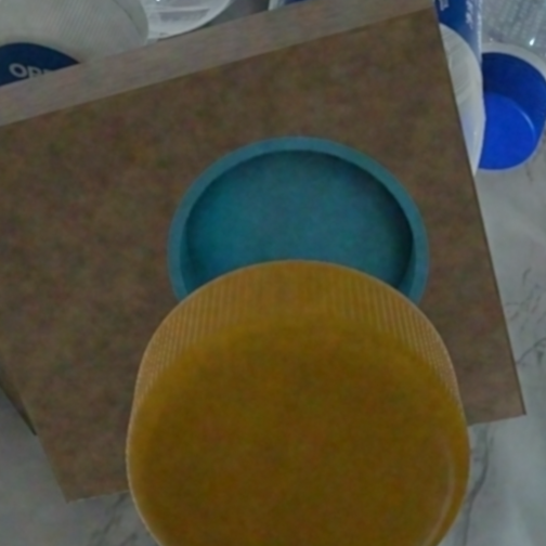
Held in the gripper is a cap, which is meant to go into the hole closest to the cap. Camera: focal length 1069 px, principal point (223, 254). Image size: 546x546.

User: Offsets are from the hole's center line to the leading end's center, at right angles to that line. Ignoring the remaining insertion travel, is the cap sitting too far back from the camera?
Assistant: No.
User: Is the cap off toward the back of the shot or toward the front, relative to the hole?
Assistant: Toward the front
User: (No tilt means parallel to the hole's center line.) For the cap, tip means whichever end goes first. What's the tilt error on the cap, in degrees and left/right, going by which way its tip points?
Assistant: 3° left
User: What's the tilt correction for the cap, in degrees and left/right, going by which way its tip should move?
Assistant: 3° right
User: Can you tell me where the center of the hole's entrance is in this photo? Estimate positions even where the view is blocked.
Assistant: (296, 261)
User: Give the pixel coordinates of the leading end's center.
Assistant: (295, 404)
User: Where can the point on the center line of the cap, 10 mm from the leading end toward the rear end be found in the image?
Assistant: (296, 466)
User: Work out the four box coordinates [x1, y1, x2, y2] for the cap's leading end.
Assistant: [136, 259, 455, 533]
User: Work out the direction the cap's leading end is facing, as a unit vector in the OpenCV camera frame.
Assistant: [0.05, -0.40, 0.91]
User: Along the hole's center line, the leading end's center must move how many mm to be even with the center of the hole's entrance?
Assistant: 48 mm
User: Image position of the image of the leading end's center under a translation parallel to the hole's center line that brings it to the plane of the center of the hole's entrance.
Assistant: (309, 213)
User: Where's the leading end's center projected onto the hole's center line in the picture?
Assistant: (277, 466)
